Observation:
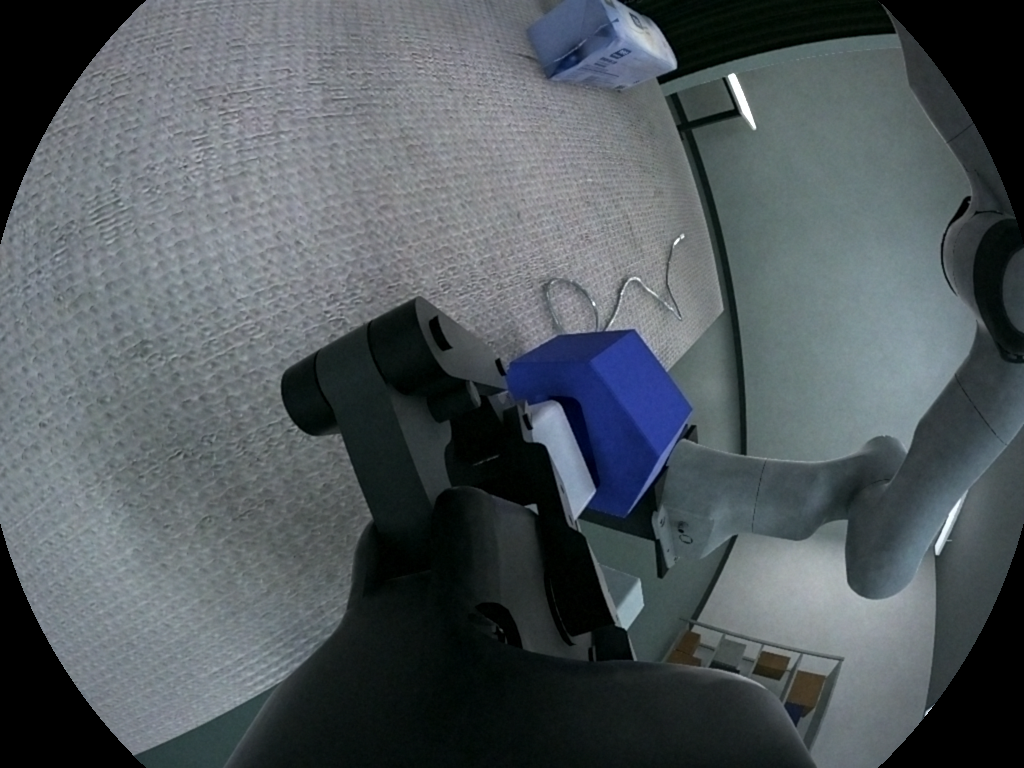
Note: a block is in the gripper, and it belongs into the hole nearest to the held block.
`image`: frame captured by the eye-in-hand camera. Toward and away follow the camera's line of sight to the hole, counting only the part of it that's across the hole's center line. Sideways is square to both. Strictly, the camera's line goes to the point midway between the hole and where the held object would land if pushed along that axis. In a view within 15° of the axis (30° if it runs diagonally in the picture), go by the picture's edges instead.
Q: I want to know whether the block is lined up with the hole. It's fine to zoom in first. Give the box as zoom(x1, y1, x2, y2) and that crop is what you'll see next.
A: zoom(470, 340, 660, 530)
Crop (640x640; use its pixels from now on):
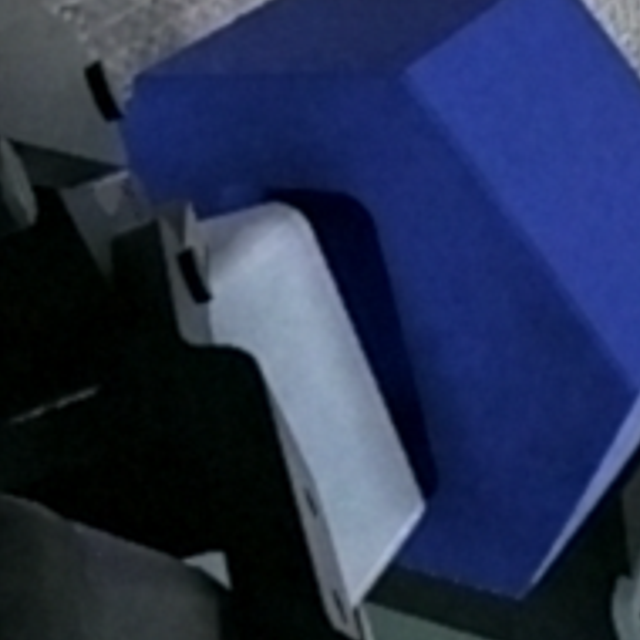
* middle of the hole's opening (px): (331, 346)
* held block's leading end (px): (288, 380)
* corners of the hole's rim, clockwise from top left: (212, 183), (367, 193), (444, 504), (300, 467)
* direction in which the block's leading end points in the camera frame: [0.57, -0.36, 0.74]
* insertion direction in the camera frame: [0.68, -0.42, 0.60]
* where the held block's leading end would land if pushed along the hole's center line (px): (337, 337)
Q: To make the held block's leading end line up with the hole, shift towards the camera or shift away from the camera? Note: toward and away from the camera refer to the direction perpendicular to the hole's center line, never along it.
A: away
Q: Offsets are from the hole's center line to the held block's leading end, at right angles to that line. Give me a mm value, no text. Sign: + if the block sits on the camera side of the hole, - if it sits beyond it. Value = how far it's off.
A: 3
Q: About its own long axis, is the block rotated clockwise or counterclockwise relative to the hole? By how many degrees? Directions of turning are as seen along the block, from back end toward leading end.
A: counterclockwise, 11 degrees
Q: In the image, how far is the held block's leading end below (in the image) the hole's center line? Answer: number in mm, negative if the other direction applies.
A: 0
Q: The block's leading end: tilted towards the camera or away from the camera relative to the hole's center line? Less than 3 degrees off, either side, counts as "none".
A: away
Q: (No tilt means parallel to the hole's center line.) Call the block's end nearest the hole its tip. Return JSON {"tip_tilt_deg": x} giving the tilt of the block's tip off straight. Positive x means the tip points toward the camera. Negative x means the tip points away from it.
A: {"tip_tilt_deg": -10}
